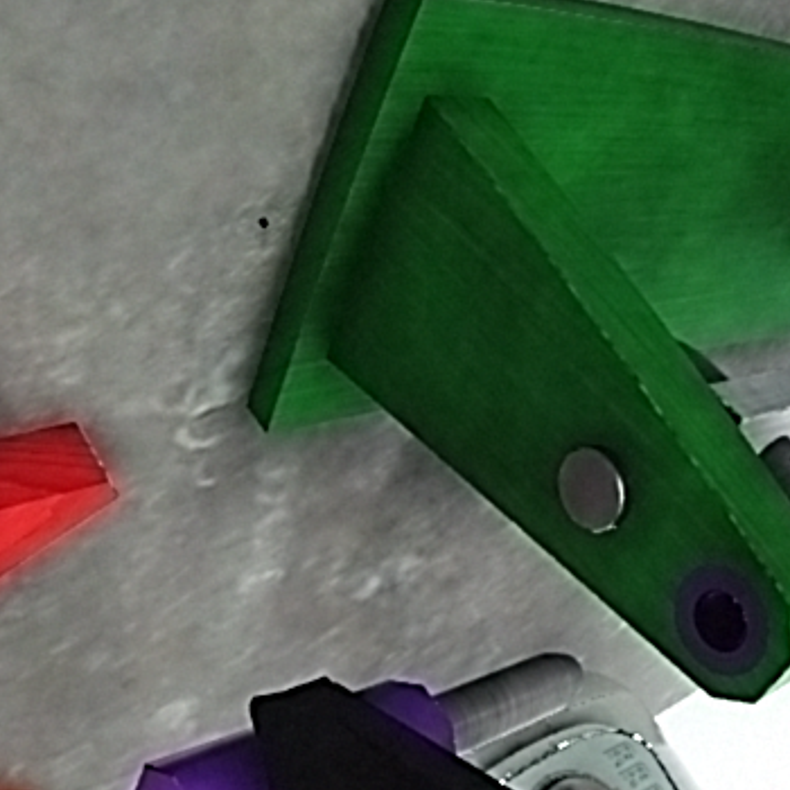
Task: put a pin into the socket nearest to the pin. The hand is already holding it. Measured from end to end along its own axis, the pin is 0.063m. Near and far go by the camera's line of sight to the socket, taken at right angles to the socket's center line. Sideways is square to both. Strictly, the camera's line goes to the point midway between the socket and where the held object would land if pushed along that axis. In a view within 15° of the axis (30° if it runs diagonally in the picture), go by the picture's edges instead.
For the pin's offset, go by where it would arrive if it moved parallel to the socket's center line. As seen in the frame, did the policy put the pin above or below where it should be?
Above
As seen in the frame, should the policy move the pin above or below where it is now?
Below
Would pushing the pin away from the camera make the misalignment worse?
Yes
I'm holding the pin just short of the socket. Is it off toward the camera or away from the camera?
It's off away from the camera.
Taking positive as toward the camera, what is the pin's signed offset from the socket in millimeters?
-1.7 mm
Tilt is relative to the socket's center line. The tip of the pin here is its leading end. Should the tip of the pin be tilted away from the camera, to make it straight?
No
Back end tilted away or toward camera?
toward
